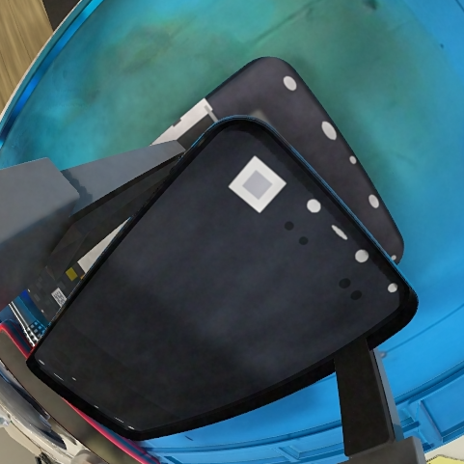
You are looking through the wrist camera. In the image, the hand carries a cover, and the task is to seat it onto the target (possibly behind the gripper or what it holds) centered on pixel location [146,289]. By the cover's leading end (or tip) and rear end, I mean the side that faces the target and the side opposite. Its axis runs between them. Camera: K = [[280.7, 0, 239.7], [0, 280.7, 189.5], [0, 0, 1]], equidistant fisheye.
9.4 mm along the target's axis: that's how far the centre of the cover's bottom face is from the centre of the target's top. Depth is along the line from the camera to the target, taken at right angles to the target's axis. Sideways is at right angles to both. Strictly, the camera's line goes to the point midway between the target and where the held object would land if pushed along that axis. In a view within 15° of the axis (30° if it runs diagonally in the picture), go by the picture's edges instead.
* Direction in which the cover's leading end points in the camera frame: [0.09, -0.28, 0.96]
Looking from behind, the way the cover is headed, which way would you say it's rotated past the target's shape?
Counterclockwise.
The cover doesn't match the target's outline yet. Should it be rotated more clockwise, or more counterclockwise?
It should be rotated more clockwise.
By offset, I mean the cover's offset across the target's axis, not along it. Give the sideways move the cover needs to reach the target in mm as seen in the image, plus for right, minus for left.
-17.7 mm
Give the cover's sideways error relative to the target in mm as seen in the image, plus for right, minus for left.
+17.7 mm
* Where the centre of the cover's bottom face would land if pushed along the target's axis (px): (168, 339)
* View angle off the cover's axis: 54°
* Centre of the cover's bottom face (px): (158, 354)
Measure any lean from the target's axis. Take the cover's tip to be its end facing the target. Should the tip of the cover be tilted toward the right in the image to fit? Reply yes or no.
yes
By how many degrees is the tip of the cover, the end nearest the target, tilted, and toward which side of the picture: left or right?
7° to the left
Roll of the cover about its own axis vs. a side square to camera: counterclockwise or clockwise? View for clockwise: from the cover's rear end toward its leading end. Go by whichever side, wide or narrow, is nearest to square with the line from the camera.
Clockwise
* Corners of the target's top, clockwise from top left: (19, 282), (273, 41), (414, 259), (105, 386)
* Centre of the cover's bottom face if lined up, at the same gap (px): (134, 303)
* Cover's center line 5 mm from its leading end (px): (154, 364)
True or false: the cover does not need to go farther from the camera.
True
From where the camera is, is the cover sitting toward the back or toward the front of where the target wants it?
back
